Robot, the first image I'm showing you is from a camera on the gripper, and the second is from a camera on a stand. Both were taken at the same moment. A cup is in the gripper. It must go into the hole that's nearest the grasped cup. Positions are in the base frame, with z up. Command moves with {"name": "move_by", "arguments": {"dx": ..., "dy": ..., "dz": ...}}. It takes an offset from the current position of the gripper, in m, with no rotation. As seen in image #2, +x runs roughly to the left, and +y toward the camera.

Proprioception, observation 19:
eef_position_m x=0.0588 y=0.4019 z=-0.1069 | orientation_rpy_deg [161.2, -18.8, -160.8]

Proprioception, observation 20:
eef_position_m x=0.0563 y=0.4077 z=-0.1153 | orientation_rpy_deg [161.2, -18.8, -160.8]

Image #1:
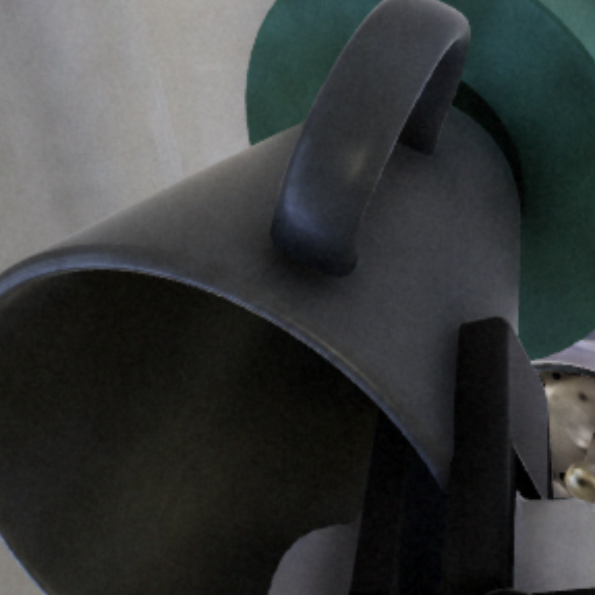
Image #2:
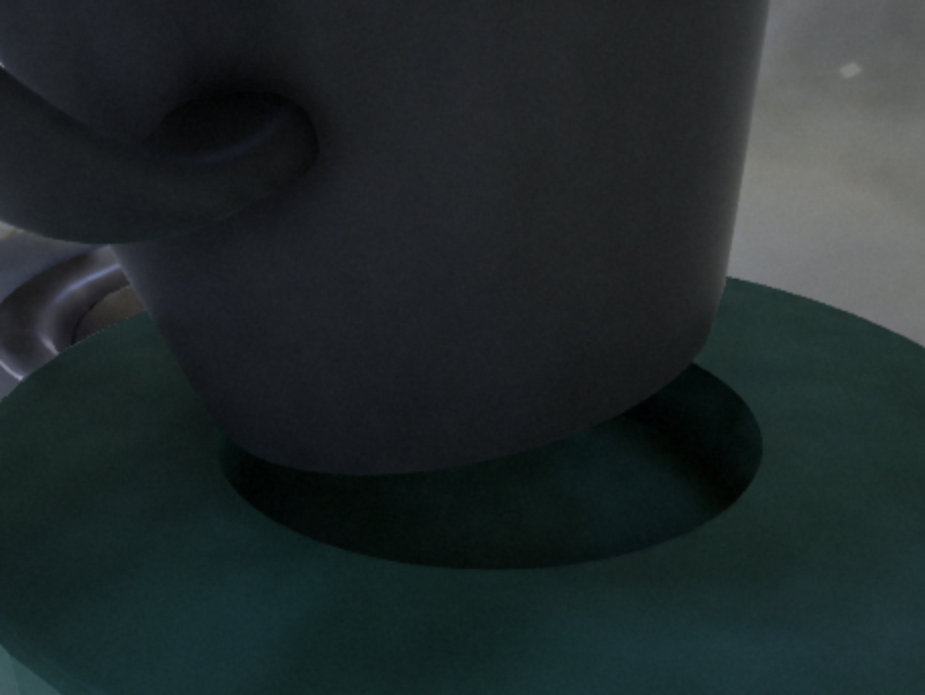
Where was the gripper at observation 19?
x=0.0588 y=0.4019 z=-0.1069
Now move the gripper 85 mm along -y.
{"name": "move_by", "arguments": {"dx": 0.0000, "dy": -0.0850, "dz": 0.0000}}
